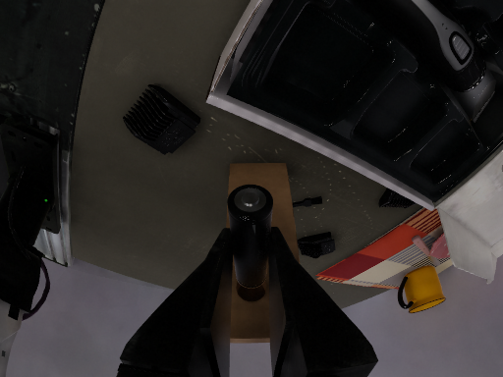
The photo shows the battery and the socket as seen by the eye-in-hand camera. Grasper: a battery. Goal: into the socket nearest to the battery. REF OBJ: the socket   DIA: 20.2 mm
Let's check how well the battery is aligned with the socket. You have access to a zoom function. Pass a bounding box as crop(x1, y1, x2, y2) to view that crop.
crop(190, 210, 310, 330)
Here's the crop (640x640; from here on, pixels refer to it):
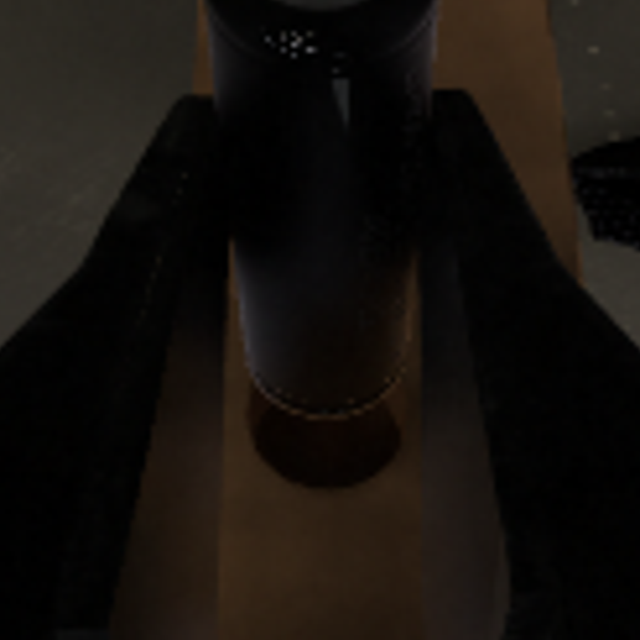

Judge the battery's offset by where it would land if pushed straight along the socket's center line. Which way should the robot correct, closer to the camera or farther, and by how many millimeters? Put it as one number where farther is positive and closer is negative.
-1.7 mm

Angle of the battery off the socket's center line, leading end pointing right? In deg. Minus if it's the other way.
0

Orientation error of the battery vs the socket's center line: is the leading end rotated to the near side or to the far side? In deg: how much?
near side, 4°

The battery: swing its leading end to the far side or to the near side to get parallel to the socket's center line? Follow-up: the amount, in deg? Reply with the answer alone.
far side, 4°
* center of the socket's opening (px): (327, 412)
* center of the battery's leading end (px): (326, 347)
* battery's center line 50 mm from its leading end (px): (322, 82)
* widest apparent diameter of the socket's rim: 161 px
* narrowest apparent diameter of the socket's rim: 151 px
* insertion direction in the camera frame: [0.00, 0.66, 0.75]
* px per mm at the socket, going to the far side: 7.5
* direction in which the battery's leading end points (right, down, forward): [0.01, 0.71, 0.71]
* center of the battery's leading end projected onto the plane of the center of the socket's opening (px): (327, 399)
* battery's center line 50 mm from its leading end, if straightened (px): (323, 116)
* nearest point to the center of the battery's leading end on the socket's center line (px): (327, 361)
